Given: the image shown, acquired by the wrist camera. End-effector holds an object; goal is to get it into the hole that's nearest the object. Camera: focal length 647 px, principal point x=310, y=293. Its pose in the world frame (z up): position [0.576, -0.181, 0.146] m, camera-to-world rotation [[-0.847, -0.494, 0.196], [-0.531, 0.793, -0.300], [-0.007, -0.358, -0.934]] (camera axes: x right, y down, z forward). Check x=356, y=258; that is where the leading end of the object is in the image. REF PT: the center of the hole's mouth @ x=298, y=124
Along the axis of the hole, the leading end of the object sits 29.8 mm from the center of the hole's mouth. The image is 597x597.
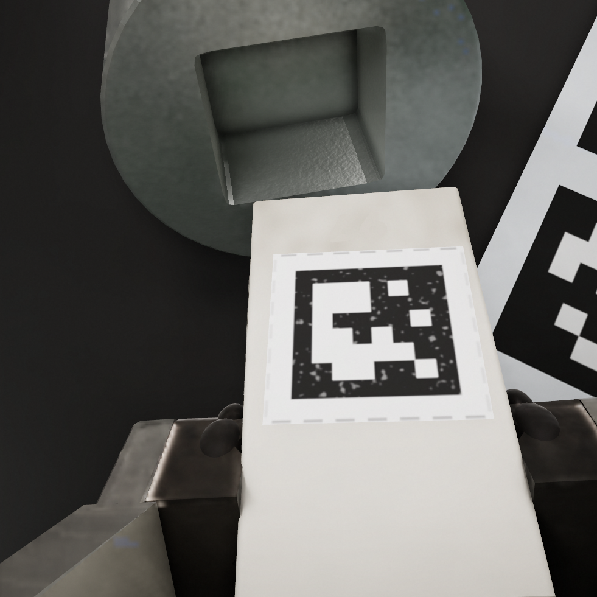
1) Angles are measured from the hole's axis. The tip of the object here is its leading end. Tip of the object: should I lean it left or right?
Left.

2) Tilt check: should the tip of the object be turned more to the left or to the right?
left

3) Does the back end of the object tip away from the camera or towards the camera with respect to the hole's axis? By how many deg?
Away, 2°

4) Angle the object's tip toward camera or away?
away

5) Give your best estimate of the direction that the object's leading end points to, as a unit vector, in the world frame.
[0.53, -0.80, -0.30]

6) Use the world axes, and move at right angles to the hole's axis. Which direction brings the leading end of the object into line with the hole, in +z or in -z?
+z

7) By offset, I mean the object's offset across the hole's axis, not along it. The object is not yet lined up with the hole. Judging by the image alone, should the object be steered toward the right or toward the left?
Toward the left

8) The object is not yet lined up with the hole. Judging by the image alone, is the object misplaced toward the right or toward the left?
Toward the right

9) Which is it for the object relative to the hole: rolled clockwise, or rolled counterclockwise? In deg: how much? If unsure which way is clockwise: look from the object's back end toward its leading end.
Counterclockwise, 1°

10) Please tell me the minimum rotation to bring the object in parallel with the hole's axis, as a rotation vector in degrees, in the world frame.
[5, 0, 8]

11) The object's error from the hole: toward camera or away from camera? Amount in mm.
Away from camera, 7.9 mm.

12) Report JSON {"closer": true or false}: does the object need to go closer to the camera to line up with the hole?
{"closer": true}

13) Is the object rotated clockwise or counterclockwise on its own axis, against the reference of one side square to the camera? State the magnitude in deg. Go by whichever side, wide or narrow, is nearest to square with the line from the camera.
Clockwise, 2°
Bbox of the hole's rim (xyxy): [191, 24, 387, 206]
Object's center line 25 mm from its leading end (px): x=368, y=392
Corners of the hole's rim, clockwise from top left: x=191, y=53, x=387, y=24, x=384, y=180, x=225, y=206
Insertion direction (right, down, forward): [-0.17, -0.73, 0.66]
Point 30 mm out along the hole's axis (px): x=328, y=231
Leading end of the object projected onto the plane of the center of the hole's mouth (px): x=324, y=152
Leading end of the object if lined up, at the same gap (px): x=328, y=230
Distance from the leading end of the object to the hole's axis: 8.5 mm
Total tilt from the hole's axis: 9°
